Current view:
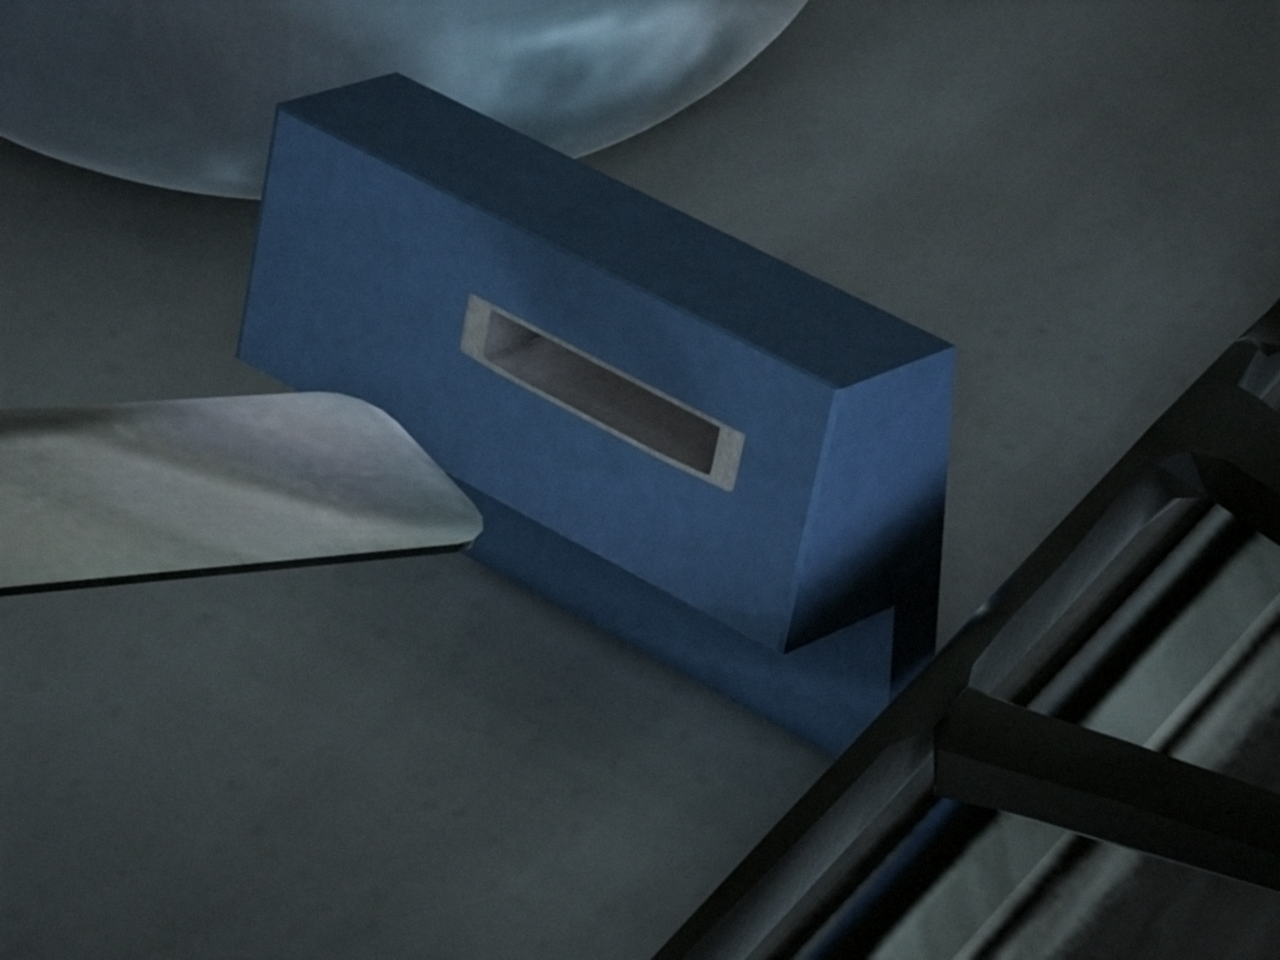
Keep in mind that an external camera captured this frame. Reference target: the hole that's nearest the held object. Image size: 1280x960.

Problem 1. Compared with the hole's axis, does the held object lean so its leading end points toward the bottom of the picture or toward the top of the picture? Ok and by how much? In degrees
Down, 12°
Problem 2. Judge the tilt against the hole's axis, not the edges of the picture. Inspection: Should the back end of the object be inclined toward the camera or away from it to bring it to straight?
The back end should be inclined 9° toward the camera.
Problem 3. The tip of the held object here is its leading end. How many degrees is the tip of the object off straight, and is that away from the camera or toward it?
9°, toward the camera
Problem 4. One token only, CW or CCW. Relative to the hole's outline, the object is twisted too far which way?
CW
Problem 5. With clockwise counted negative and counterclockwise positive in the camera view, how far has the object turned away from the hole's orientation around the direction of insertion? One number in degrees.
-8°
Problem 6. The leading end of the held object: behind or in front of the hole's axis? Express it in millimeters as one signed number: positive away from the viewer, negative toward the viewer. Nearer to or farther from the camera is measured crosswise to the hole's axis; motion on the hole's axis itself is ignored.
-1.4
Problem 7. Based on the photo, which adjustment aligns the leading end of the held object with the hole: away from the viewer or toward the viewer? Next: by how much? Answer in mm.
Away, 1.4 mm
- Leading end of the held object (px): (433, 466)
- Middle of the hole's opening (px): (598, 393)
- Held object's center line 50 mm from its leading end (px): (57, 502)
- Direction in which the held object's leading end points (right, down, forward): [0.77, -0.08, 0.63]
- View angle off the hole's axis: 42°
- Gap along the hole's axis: 32.1 mm
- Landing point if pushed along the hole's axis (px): (611, 402)
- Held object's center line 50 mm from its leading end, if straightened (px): (122, 579)
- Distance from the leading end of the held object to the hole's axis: 2.1 mm
